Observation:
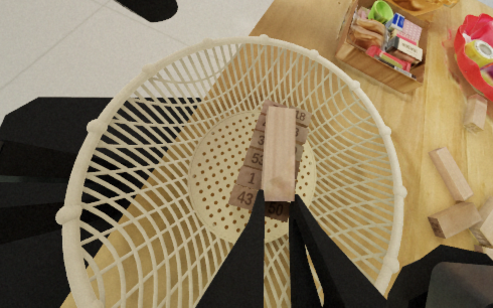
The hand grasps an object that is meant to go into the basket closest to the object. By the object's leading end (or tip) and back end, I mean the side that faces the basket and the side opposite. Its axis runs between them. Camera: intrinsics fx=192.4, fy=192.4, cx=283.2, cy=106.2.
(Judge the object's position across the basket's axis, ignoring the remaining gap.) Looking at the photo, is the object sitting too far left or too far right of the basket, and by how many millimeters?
Too far right, 8.3 mm
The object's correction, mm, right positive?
-8.3 mm
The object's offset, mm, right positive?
8.3 mm
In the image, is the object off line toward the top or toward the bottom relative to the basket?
Toward the top
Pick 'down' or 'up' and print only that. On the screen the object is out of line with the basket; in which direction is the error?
up
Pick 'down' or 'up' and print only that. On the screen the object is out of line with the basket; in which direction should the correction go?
down
